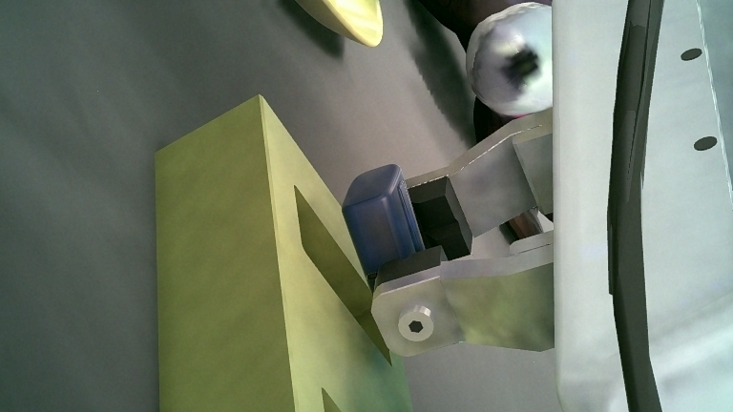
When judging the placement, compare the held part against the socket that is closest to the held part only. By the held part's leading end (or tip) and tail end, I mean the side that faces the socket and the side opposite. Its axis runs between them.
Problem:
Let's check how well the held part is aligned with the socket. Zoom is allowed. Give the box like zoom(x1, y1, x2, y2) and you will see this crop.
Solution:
zoom(220, 112, 520, 412)
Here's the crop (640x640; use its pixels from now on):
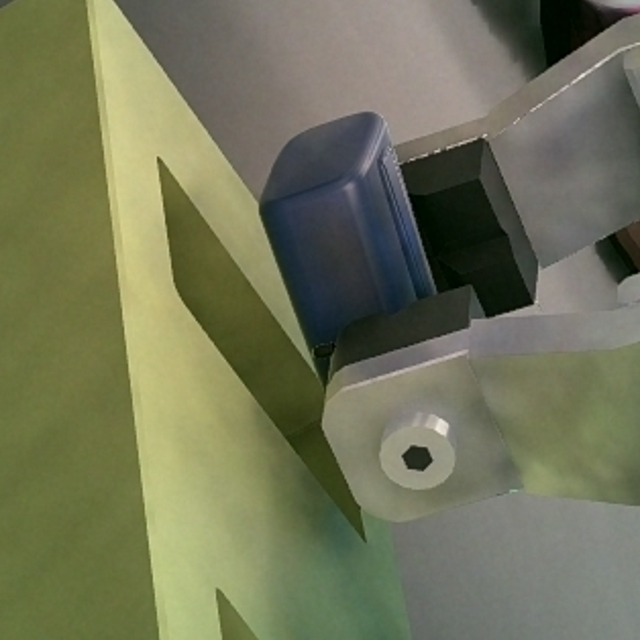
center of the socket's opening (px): (261, 351)
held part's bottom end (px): (316, 324)
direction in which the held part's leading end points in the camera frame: [-0.94, 0.25, 0.24]
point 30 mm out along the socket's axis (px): (495, 226)
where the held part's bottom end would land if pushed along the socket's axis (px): (263, 353)
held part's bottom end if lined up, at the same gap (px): (315, 323)
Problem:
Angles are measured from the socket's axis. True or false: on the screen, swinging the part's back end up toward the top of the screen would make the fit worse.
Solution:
False
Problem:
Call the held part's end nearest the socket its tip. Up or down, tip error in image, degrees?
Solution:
Up 13°
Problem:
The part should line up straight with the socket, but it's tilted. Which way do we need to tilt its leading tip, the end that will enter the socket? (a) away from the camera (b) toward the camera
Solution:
b
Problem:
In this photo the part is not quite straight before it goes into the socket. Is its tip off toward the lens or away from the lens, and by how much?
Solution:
Away from the lens, 3°
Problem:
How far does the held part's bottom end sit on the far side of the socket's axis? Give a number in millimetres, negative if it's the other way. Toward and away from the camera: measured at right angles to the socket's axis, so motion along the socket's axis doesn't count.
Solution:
0.2
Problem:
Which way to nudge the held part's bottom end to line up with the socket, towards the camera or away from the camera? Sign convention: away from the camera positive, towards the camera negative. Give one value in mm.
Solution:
-0.2
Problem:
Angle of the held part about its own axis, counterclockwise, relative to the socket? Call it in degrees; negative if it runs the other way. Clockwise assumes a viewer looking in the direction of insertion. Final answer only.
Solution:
-16
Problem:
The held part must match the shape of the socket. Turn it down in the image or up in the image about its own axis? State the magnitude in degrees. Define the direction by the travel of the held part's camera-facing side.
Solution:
down, 16°
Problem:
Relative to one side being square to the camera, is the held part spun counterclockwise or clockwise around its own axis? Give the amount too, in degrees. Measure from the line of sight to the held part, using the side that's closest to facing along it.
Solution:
counterclockwise, 20°
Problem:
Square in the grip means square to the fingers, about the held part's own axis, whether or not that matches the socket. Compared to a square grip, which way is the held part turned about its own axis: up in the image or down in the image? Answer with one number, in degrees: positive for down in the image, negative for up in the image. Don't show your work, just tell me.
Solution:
-9
